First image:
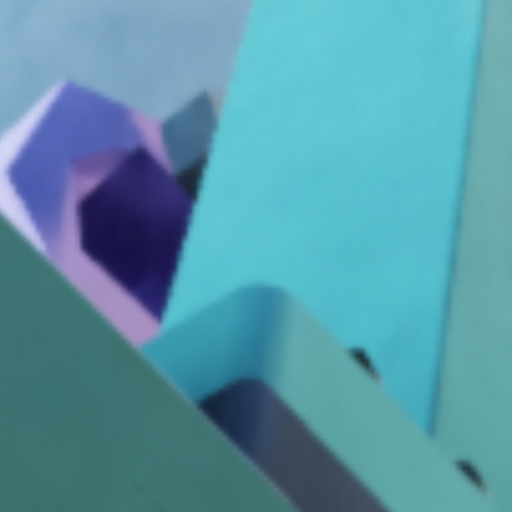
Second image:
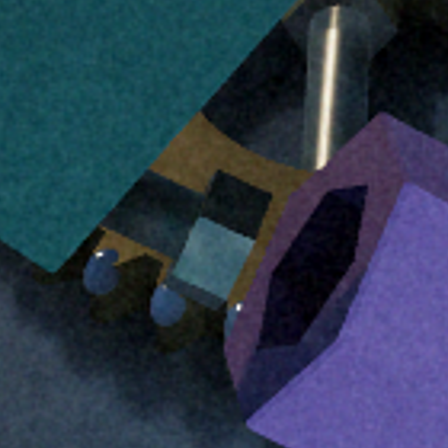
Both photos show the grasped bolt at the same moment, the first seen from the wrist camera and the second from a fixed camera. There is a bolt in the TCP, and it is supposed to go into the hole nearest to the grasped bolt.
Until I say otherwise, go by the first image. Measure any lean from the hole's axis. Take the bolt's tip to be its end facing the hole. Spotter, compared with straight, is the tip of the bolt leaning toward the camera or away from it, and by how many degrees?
Toward the camera, 14°
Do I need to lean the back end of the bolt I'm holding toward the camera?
Yes.
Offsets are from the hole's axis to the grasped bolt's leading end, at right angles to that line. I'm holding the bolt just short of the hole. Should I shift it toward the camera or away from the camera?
I should shift it toward the camera.
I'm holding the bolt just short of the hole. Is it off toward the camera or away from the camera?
It's off away from the camera.
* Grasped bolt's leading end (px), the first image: (203, 179)
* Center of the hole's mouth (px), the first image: (150, 230)
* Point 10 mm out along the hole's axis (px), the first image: (230, 157)
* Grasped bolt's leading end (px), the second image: (244, 252)
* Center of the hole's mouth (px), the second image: (312, 266)
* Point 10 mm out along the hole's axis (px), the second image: (209, 214)
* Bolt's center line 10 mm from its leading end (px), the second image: (134, 202)
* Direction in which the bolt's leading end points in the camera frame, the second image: [0.90, 0.42, 0.13]
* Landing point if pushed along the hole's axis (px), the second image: (295, 278)
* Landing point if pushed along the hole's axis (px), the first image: (164, 215)
